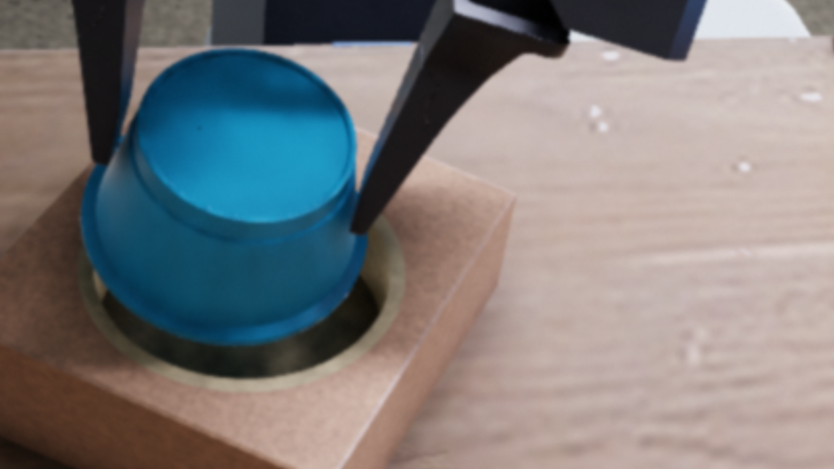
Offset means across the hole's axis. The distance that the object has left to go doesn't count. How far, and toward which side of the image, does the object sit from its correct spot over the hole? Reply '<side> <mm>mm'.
left 5.3mm
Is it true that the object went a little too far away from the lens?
Yes
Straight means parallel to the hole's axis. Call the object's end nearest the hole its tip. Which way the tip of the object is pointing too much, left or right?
It points too much to the left.
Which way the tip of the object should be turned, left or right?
It should be turned to the right.
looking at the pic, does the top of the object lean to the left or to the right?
right
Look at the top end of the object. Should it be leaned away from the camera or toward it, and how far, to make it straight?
Away from the camera, 9.2 degrees
